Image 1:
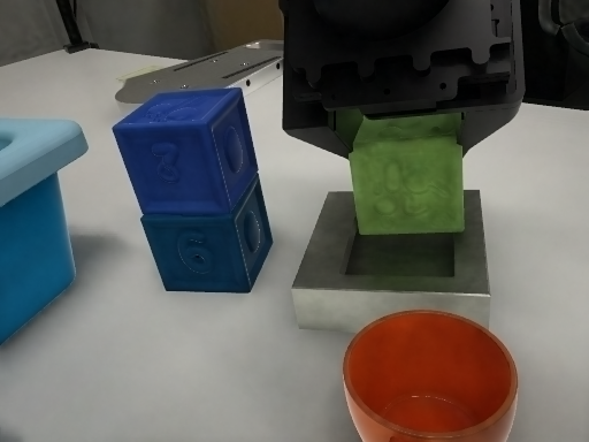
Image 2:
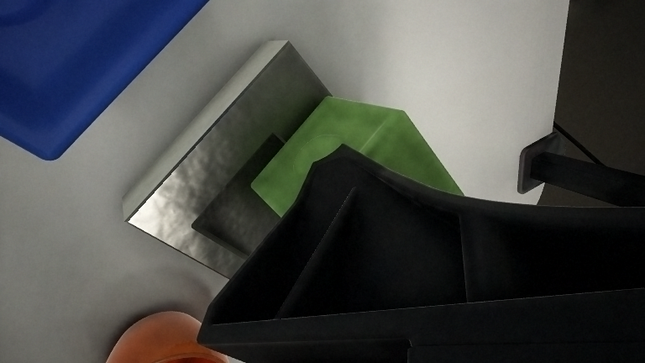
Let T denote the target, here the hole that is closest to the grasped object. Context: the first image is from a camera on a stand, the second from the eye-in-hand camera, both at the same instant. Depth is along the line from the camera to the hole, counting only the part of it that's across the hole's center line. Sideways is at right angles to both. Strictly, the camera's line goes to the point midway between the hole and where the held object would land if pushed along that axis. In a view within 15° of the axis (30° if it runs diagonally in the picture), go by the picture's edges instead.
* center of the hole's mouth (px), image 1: (399, 243)
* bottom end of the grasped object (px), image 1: (412, 208)
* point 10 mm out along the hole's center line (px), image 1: (398, 227)
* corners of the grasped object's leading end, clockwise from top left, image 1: (370, 187), (461, 182), (464, 233), (359, 236)
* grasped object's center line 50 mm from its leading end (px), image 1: (406, 125)
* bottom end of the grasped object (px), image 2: (324, 173)
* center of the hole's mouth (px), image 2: (274, 210)
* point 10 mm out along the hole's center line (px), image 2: (283, 218)
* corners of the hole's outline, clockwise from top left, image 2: (275, 129), (343, 196), (274, 279), (189, 226)
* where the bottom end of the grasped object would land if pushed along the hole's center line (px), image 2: (320, 170)
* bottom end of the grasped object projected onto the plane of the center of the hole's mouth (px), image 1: (412, 214)

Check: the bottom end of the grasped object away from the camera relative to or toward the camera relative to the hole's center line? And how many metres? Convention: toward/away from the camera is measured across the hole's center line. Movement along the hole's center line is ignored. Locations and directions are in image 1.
away, 0.0287 m

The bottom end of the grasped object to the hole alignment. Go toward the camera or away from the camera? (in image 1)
toward

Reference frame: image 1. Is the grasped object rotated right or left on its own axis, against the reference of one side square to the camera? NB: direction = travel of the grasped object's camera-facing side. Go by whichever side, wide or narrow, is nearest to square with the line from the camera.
left

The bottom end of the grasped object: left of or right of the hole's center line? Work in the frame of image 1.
right

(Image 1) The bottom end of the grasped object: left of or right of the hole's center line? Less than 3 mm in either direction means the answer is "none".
right

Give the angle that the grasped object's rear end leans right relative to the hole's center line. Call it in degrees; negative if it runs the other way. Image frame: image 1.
-2

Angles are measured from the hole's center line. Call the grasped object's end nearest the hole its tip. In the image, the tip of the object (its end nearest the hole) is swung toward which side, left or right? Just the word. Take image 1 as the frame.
right

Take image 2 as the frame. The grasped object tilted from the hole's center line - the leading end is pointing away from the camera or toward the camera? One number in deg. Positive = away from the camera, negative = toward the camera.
+2
